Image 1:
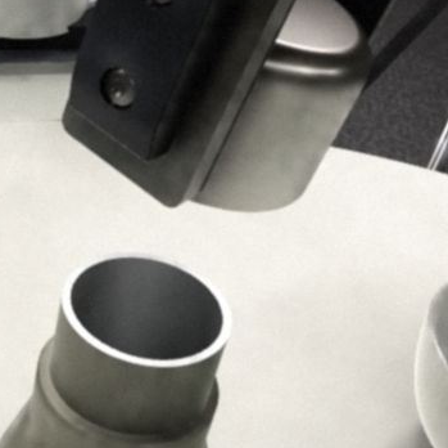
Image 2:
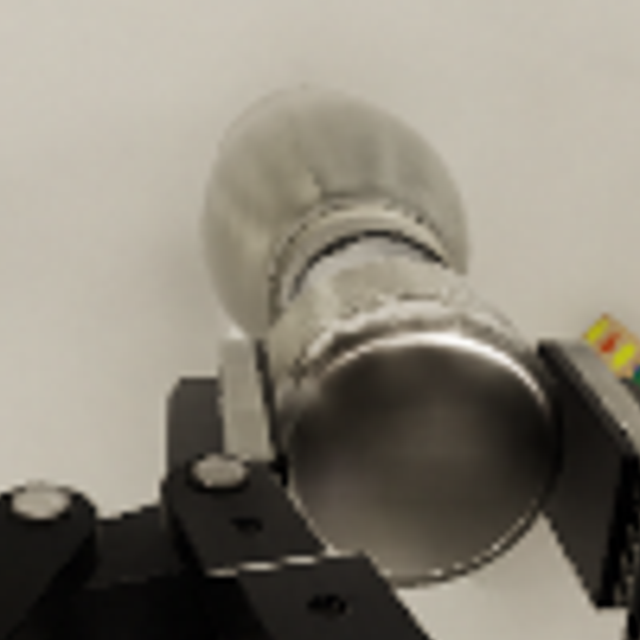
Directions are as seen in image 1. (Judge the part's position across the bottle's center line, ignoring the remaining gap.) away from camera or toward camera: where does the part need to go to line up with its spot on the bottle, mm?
away from camera, 2.5 mm

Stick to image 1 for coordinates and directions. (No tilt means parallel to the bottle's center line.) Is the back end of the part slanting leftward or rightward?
It slants rightward.

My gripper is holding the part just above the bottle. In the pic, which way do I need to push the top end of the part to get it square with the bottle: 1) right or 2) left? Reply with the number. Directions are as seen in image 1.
2
